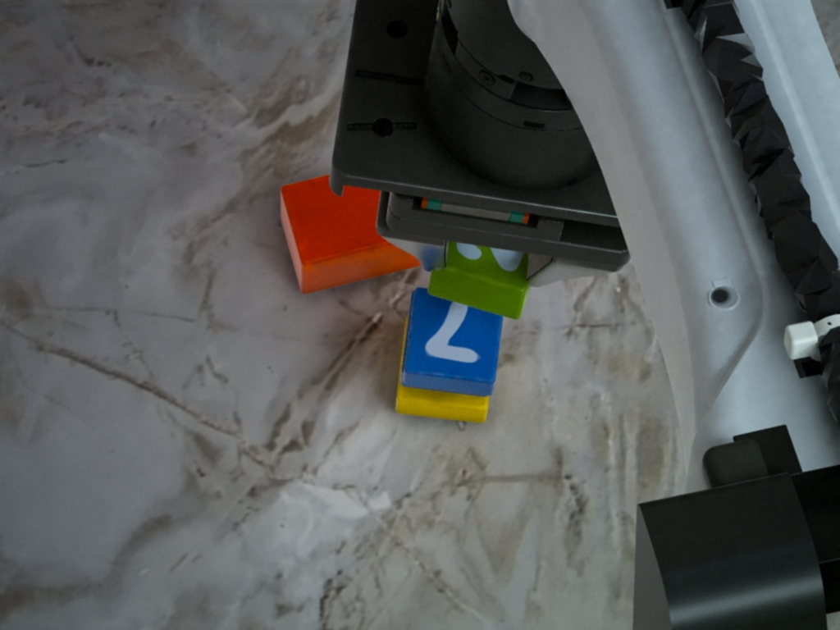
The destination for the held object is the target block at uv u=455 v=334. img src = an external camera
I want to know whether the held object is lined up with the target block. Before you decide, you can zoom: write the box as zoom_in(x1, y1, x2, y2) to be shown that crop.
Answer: zoom_in(360, 170, 660, 470)
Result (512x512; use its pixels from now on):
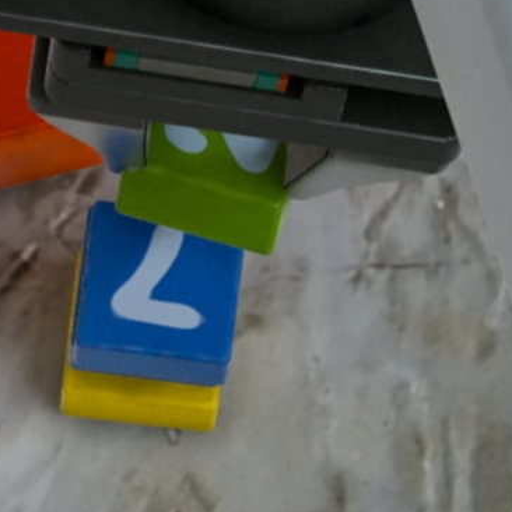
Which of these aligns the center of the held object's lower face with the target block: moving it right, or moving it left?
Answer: Left
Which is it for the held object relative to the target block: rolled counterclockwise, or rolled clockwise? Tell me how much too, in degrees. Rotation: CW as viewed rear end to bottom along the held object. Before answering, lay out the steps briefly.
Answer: Across its bottom, its midline runs from (134, 158) to (290, 204)
Matched to the target block, that would run from (131, 169) to (293, 192)
So it's rolled about 11° clockwise
=> Clockwise, 11°
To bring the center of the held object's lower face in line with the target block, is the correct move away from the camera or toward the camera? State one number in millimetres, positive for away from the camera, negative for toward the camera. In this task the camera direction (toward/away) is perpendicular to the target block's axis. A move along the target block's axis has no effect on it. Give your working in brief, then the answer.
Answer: Bottom at (212, 181), target block at (162, 280)
Gap along the axis ≈ 24.4 mm
Pushed straight on, it lands at (205, 227)
Its miss has a component of 58.5 px away from the camera
Scale that way ≈ 5.26 px/mm
Offset = 58.5 / 5.26 = 11.1 mm
=> -11.1
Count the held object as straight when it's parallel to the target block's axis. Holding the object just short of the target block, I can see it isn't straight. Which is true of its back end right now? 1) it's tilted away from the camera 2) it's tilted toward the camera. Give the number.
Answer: 1
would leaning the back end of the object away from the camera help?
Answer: no
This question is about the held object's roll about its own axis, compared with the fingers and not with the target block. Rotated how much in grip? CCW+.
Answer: -11°
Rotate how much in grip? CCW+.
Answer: +11°
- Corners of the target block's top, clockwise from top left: (92, 197), (247, 215), (232, 363), (75, 345)
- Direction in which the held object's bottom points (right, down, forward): [-0.12, 0.66, 0.74]
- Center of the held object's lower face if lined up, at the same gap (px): (168, 234)
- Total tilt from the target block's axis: 23°
